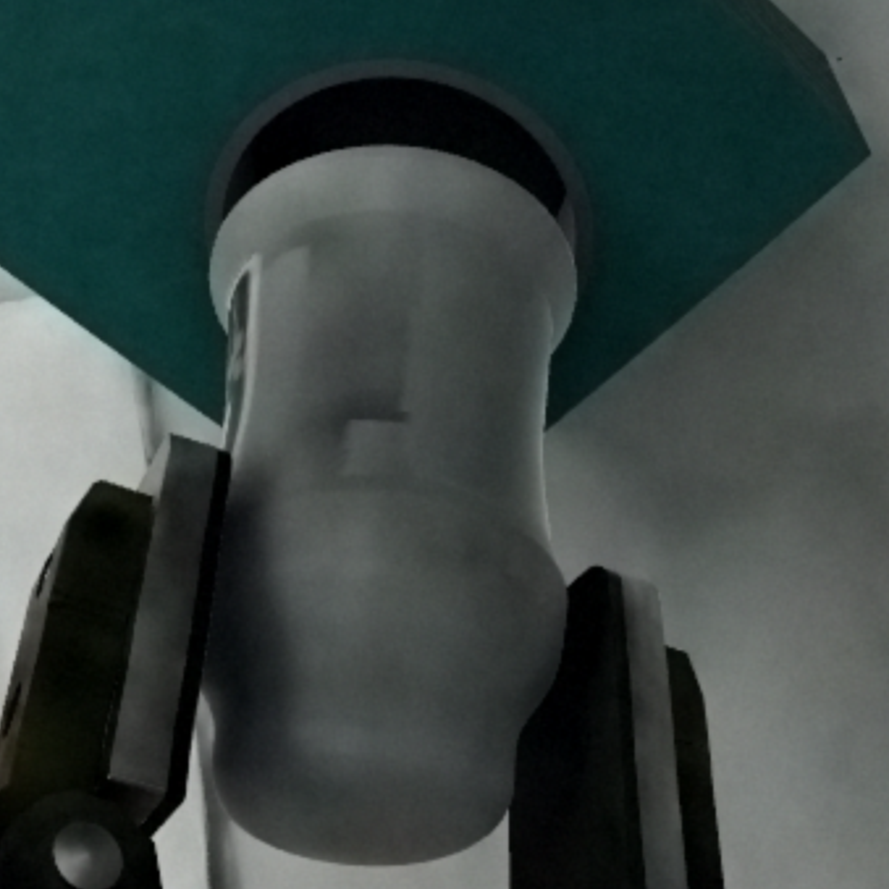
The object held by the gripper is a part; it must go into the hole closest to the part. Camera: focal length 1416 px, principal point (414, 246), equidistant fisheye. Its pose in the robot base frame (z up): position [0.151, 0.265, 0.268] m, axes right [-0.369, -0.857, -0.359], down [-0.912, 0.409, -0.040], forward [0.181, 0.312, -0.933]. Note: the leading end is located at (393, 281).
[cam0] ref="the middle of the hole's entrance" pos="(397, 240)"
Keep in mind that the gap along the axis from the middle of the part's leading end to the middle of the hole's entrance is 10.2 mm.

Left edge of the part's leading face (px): (211, 260)
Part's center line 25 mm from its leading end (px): (383, 442)
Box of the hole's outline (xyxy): [222, 77, 575, 384]
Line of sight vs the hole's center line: 30°
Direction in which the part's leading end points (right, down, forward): [0.03, -0.70, 0.72]
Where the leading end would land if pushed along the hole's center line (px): (399, 239)
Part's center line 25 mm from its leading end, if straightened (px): (373, 403)
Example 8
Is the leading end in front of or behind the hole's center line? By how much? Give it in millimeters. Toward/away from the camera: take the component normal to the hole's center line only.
0.2 mm in front
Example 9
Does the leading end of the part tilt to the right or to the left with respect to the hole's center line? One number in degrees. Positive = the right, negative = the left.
-4
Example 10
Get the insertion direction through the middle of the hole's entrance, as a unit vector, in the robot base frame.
[0.59, 0.00, -0.81]
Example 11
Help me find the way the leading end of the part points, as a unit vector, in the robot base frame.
[0.75, -0.09, -0.65]
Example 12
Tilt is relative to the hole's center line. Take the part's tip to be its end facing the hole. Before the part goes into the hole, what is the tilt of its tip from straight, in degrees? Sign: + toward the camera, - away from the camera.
+13°
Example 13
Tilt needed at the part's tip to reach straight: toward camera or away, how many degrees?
Away, 13°
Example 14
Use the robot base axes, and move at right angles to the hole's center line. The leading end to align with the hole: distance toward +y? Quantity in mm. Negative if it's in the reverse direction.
0.3
